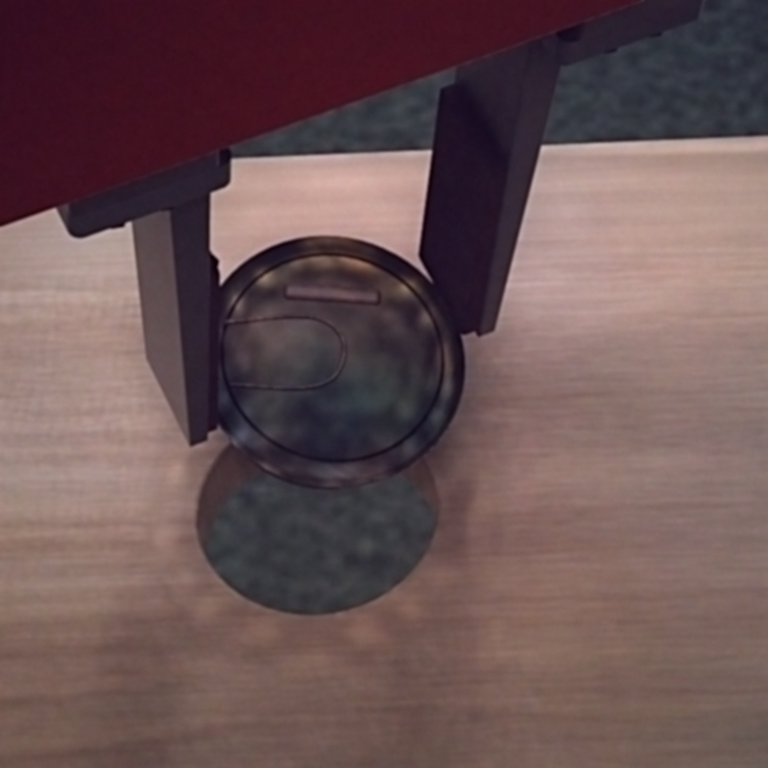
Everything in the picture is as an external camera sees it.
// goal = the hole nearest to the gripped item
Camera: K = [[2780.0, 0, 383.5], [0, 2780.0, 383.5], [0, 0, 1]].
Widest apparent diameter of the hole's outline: 242 px
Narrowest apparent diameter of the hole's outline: 203 px
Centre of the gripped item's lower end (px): (323, 382)
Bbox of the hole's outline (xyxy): [196, 407, 437, 614]
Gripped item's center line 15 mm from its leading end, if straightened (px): (317, 336)
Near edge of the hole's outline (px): (331, 613)
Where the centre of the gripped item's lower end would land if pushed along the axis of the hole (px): (328, 413)
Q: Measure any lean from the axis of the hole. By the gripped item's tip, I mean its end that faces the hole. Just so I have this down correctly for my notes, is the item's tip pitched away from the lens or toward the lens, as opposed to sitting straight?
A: Away
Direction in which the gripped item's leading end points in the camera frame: [-0.13, 0.36, 0.92]
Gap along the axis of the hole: 10.4 mm
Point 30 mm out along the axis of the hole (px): (302, 419)
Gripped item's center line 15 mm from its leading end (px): (333, 352)
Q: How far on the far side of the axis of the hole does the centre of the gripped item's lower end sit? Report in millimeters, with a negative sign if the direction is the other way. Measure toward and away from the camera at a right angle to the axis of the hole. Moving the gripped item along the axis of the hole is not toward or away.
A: 20.6
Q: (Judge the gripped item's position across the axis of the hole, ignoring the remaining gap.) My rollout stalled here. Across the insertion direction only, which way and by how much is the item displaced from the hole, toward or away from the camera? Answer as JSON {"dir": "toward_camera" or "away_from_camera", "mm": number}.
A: {"dir": "away_from_camera", "mm": 20.6}
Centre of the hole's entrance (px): (316, 508)
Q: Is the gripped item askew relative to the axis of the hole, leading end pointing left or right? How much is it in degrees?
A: Left, 9°
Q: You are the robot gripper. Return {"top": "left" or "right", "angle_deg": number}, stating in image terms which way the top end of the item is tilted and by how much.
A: {"top": "right", "angle_deg": 9}
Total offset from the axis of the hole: 21.1 mm
